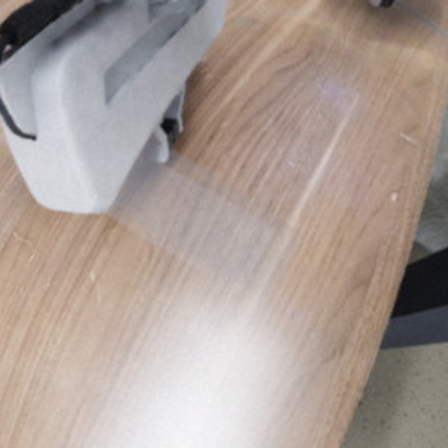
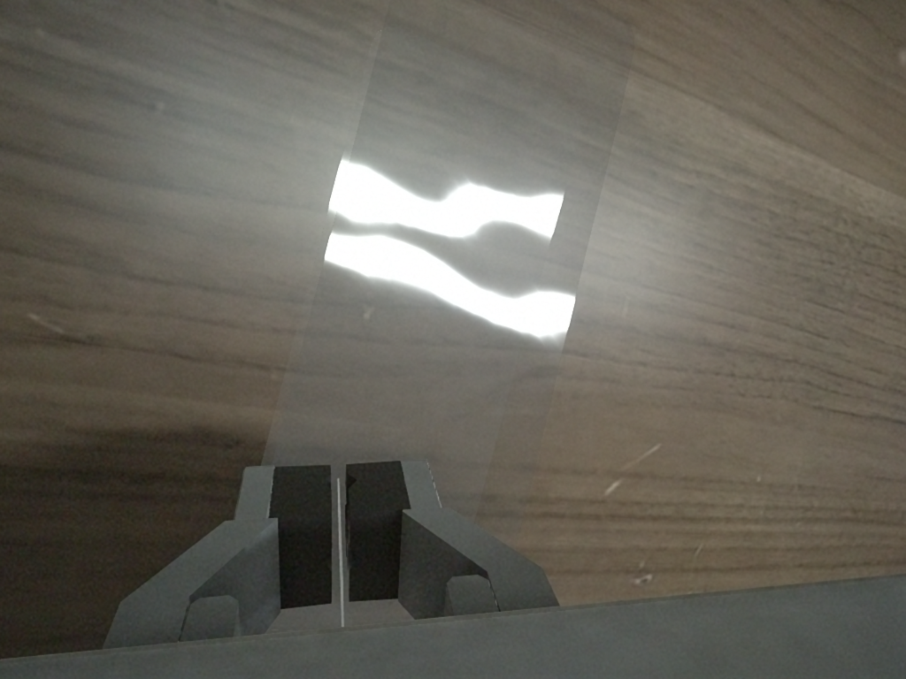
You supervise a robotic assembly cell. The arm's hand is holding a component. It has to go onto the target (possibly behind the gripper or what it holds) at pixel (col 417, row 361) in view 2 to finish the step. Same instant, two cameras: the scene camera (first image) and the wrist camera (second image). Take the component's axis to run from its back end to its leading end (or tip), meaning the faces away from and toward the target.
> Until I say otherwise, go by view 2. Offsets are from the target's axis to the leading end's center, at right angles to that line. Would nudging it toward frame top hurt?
Yes
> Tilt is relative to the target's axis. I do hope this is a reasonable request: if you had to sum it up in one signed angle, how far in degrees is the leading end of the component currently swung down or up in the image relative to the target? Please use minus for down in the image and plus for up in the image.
-4°
